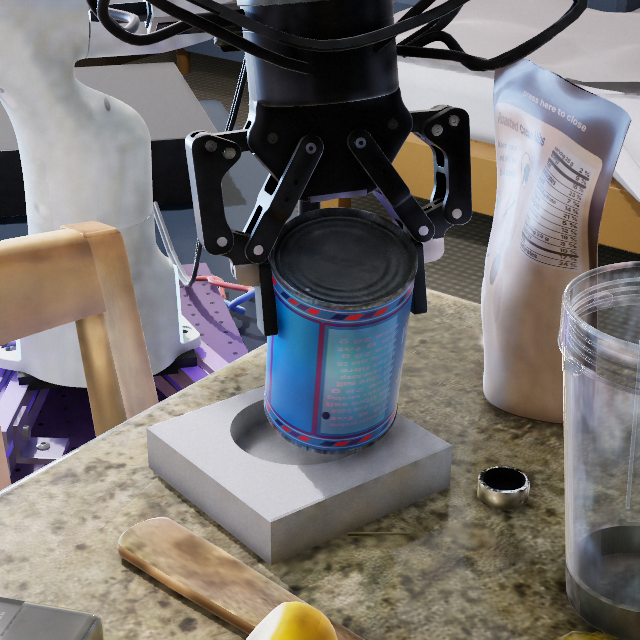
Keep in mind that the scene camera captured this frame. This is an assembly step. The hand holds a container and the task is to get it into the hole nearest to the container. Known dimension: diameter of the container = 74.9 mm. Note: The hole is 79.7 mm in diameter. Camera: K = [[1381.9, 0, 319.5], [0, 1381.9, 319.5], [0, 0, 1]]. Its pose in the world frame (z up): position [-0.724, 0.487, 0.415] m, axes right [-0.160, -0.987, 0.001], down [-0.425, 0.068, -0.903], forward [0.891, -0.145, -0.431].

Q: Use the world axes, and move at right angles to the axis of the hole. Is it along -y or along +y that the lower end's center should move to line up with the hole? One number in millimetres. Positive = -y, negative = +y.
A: -16.9
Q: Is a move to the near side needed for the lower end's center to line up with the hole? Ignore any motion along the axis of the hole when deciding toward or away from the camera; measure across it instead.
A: yes
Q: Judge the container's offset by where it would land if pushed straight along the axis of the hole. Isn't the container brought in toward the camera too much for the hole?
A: No
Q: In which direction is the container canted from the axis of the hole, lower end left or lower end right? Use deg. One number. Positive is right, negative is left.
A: -3
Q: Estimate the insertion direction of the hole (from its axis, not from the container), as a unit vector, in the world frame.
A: [0.00, 0.00, -1.00]
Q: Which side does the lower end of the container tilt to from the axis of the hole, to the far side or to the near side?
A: far side
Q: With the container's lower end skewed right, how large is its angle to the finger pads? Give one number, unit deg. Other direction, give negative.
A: -1
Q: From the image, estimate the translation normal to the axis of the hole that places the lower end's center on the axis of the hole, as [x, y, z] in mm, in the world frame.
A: [-1.9, 16.9, 0.0]
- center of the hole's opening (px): (301, 427)
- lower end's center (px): (330, 403)
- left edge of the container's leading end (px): (263, 401)
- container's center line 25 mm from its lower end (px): (333, 372)
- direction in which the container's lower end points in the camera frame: [-0.05, 0.71, 0.70]
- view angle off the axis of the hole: 60°
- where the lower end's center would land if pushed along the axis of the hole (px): (330, 423)
